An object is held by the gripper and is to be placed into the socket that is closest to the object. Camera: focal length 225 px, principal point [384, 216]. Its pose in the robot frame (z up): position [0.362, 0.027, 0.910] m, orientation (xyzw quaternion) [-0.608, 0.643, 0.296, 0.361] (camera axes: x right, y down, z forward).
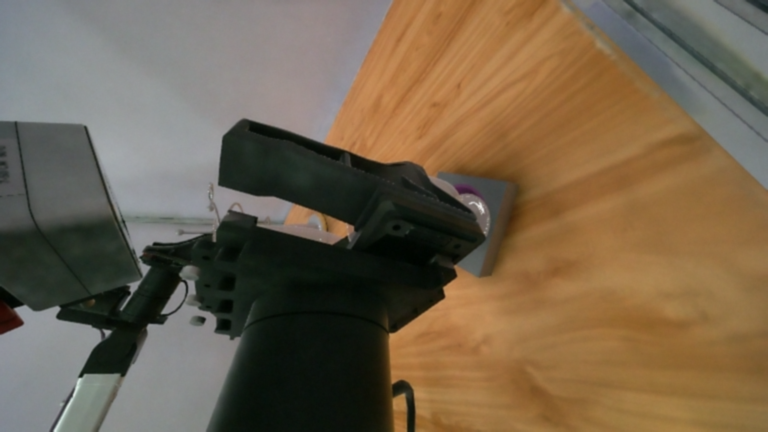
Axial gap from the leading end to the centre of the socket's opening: 0.0030 m
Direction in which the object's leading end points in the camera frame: [0.84, 0.11, 0.54]

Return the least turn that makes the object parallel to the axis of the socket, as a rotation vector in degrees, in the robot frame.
[2, -3, 0]

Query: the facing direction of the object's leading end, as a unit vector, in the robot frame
[-0.06, -0.03, -1.00]
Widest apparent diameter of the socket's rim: 58 px
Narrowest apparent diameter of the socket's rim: 48 px

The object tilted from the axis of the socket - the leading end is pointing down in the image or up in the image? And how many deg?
3° down

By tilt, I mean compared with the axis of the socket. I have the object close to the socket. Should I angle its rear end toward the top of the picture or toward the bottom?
Bottom

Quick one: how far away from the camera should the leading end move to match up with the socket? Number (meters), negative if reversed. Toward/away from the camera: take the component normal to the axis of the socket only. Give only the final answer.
0.0123
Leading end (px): [464, 222]
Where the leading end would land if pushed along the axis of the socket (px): [466, 222]
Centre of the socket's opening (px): [456, 215]
